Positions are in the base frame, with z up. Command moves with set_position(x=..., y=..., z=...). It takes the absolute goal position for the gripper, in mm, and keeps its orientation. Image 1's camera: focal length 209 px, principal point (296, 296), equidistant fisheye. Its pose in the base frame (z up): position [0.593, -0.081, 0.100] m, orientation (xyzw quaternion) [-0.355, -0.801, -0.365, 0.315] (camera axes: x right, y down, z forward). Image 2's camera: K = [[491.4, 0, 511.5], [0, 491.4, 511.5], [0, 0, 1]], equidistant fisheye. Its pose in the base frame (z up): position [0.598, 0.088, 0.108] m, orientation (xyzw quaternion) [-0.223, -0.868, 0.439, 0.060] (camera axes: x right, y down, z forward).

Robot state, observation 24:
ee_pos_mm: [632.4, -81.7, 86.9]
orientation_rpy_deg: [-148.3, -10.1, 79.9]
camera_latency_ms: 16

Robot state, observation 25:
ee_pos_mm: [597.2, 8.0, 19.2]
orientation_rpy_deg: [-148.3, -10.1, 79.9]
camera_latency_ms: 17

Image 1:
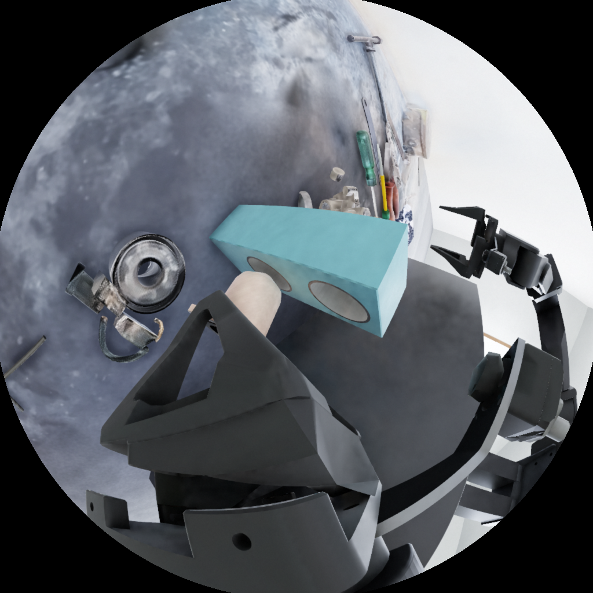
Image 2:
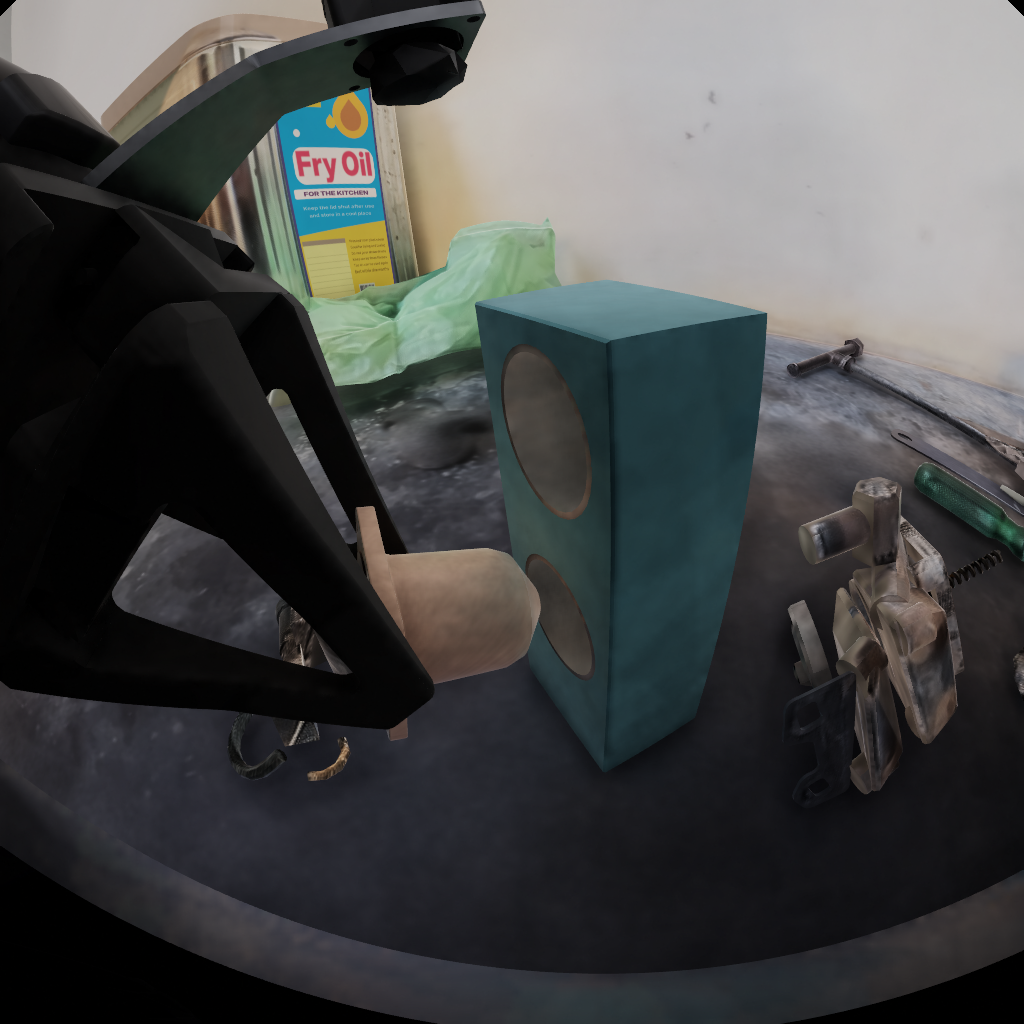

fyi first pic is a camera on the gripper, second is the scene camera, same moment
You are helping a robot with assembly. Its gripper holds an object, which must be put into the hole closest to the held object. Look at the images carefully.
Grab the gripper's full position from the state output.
[597.2, 8.0, 19.2]

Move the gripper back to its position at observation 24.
set_position(x=632.4, y=-81.7, z=86.9)
